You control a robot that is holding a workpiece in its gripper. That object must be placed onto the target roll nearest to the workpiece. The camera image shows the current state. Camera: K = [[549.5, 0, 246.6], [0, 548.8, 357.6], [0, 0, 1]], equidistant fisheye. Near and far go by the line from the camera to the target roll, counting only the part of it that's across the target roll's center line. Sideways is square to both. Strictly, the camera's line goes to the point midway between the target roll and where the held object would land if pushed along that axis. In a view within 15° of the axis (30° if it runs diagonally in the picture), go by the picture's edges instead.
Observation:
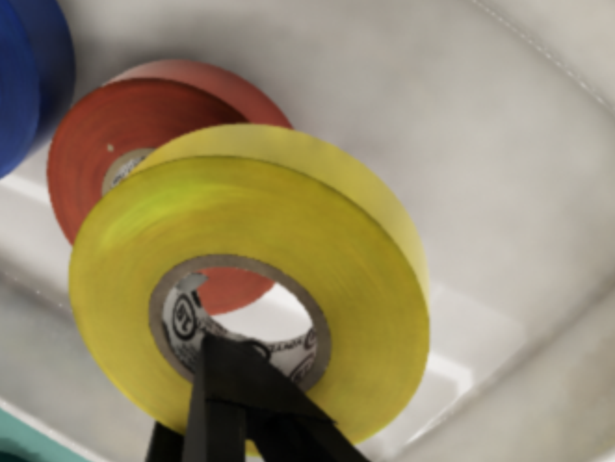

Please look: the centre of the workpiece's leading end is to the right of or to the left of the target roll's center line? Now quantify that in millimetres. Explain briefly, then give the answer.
Leading end at [258, 286], target roll at [161, 210]
Gap along the axis ≈ 23.9 mm
Pushed straight on, it lands at [284, 232]
Its miss has a component of 114.7 px to the right
Scale that way ≈ 3.79 px/mm
Offset = 114.7 / 3.79 = 30.3 mm
Final answer: right, 30.3 mm
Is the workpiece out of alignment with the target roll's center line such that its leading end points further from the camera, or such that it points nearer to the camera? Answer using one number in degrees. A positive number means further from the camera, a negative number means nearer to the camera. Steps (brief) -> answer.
Leading end at [258, 286]
10 mm back along its center line: [247, 312]
If it were straight, that would be at [245, 314]
The difference has a component of 2.4 px nearer to the camera
At about 3.52 px/mm, that's 2.4 / 3.52 = 0.7 mm
Its back end leans asin(0.7 / 10) = 4° that way, so its leading end points further from the camera
Final answer: 4
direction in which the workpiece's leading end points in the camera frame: [0.25, -0.65, 0.72]
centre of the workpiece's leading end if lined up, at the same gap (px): [120, 258]
